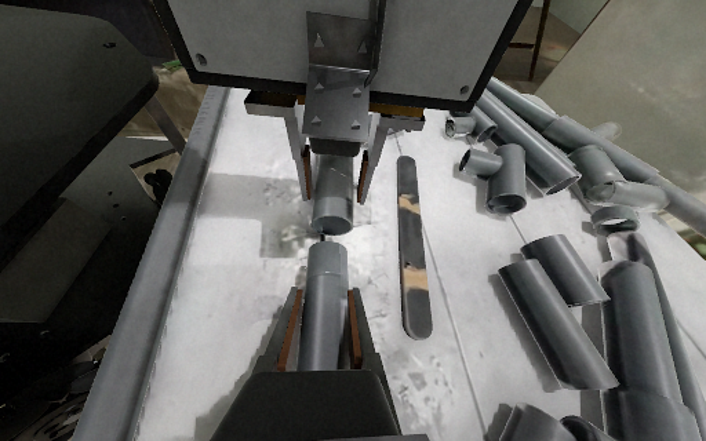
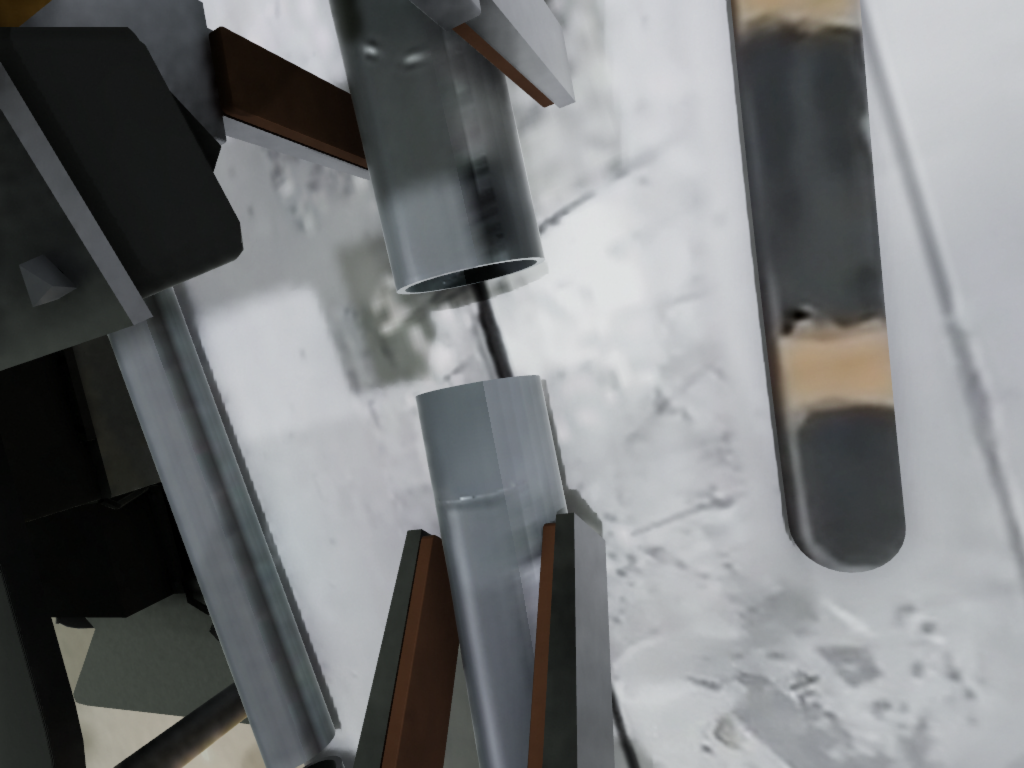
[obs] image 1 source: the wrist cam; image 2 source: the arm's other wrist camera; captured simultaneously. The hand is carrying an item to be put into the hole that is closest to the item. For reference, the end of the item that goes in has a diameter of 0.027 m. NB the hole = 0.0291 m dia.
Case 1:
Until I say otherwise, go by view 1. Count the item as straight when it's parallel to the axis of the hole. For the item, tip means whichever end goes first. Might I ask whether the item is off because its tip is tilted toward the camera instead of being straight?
No
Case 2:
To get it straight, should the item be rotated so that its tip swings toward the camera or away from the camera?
Toward the camera
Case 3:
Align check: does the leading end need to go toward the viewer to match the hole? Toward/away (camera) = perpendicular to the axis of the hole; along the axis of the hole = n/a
No
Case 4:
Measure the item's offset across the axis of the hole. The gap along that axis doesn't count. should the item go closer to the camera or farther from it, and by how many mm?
farther from the camera, 5.1 mm
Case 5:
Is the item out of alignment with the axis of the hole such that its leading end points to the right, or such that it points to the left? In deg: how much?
Left, 1°
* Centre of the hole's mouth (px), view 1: [332, 225]
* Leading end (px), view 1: [328, 251]
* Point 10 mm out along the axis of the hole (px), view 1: [331, 237]
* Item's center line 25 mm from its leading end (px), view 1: [326, 286]
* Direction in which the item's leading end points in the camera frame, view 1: [-0.03, -0.77, 0.64]
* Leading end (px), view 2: [478, 386]
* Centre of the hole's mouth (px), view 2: [470, 274]
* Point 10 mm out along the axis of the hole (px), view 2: [481, 319]
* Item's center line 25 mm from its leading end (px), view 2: [497, 502]
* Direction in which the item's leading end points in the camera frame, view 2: [-0.17, -0.98, 0.07]
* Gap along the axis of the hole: 23.8 mm
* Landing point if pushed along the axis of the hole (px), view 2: [452, 277]
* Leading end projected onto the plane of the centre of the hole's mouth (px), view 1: [330, 222]
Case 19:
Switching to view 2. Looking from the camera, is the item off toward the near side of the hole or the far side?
Near side
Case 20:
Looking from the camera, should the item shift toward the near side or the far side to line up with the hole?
Far side
